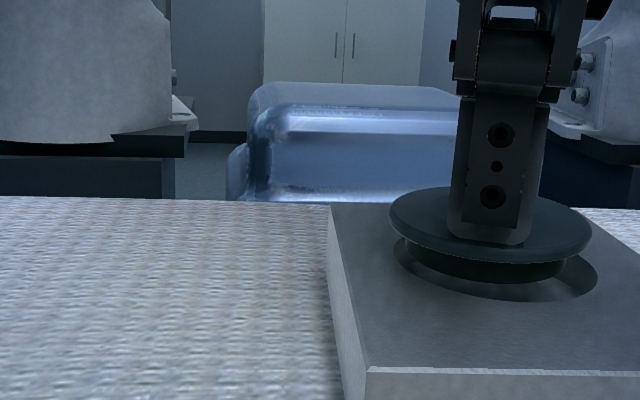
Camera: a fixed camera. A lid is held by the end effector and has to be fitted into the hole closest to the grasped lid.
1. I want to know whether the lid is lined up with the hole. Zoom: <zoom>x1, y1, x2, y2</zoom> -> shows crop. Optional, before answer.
<zoom>230, 10, 620, 400</zoom>
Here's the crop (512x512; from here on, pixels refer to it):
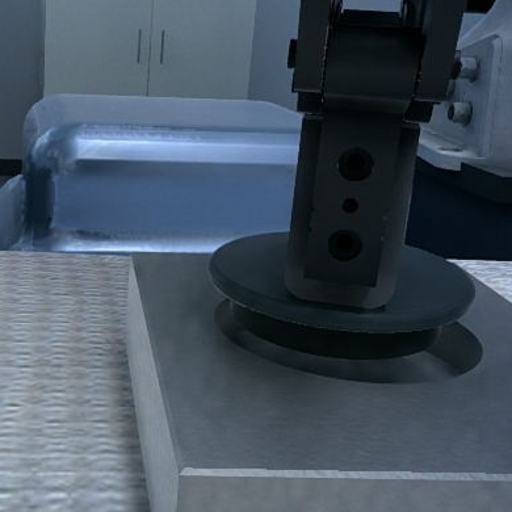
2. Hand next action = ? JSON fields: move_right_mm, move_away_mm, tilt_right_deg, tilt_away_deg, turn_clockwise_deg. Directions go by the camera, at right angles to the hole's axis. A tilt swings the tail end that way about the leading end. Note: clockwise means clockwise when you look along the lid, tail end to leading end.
{"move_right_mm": 3.0, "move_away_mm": 2.5, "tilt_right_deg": 1, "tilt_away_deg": 1, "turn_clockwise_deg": 0}
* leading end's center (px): [332, 316]
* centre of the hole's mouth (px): [343, 327]
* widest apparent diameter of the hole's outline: 272 px
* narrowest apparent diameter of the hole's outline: 91 px
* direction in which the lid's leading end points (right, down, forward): [-0.03, 0.95, 0.30]
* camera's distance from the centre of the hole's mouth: 21.4 cm
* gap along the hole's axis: 3 mm
